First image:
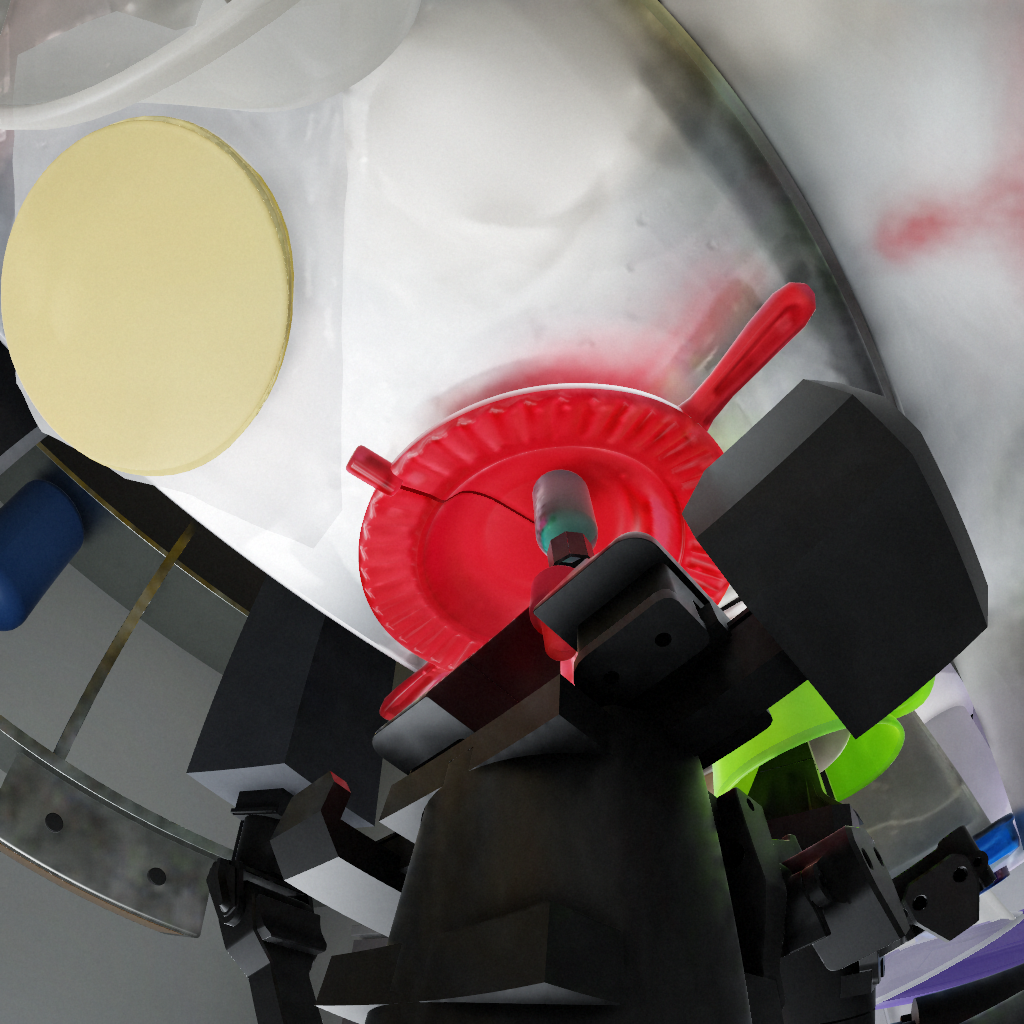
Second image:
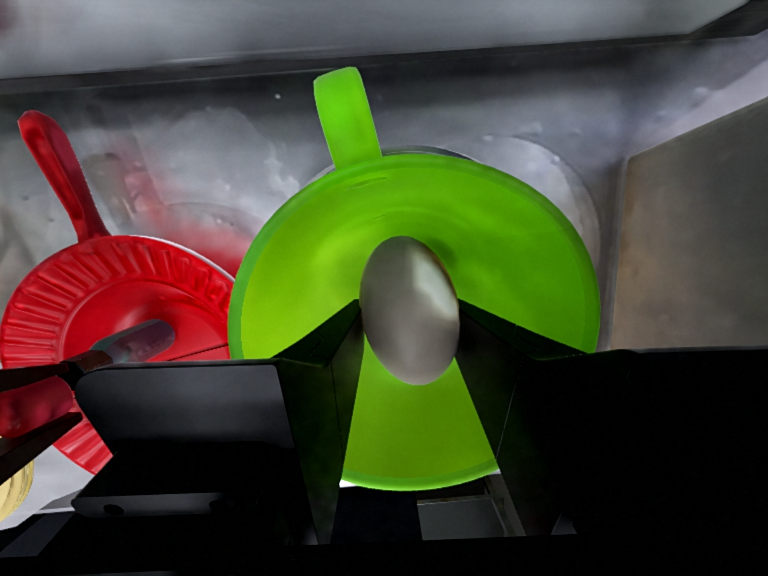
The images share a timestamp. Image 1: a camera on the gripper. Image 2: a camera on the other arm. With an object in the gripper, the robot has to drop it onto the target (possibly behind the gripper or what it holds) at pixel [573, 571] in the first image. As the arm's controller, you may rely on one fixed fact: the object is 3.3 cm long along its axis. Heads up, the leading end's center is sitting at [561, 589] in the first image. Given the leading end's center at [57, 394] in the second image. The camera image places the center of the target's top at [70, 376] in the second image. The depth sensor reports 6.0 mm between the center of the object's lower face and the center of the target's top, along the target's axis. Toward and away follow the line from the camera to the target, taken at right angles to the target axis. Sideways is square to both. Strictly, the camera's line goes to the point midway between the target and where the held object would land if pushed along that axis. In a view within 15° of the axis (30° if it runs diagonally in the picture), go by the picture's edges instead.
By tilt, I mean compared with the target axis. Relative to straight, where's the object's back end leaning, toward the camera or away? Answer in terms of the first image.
It's leaning toward the camera.
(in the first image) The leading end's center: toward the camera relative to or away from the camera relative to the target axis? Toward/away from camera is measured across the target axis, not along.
away
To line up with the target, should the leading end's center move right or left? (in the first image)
right
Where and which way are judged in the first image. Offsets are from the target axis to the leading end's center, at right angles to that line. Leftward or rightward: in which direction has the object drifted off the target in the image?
Leftward
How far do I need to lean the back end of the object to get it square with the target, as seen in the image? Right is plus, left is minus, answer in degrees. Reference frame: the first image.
3.3°
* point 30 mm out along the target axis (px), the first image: [586, 633]
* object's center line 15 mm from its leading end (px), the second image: [6, 413]
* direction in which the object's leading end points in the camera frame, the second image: [0.18, -0.15, 0.97]
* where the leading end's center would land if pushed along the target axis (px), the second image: [71, 386]
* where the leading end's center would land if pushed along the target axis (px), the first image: [559, 578]
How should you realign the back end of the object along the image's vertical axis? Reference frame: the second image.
Tilt it down
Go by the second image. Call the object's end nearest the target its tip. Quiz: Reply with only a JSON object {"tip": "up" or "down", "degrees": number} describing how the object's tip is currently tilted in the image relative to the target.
{"tip": "down", "degrees": 6.6}
